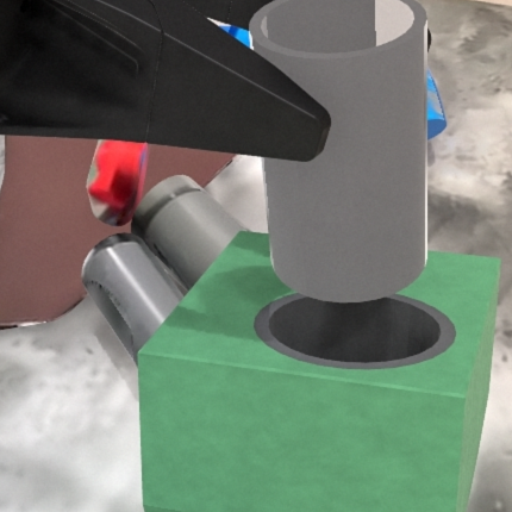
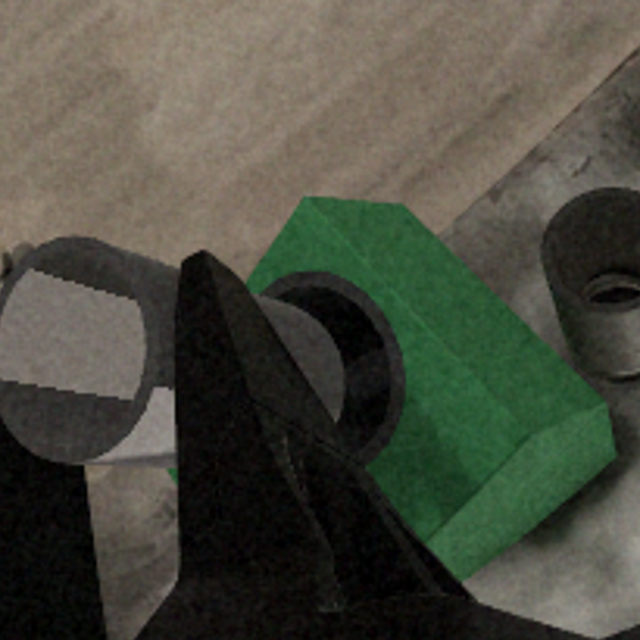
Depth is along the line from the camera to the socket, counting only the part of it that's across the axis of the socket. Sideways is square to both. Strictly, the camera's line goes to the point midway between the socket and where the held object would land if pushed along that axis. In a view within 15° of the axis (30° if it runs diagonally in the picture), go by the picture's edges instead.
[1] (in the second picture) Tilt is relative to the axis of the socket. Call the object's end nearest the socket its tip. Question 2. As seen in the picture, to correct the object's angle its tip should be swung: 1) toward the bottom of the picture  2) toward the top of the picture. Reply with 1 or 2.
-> 2

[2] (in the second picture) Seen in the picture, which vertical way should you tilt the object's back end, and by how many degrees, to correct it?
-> Down, 8°

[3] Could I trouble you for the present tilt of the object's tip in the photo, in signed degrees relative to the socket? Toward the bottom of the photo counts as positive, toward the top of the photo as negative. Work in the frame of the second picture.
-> +8°

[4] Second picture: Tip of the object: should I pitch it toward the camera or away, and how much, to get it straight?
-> Toward, 13°

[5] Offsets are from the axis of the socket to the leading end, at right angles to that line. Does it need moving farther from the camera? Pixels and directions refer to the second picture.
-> Yes.

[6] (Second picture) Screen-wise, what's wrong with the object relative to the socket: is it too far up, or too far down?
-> It's too far down on the screen.

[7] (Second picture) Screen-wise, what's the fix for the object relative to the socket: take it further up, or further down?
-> Take it further up on the screen.

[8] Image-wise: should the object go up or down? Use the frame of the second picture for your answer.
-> Up
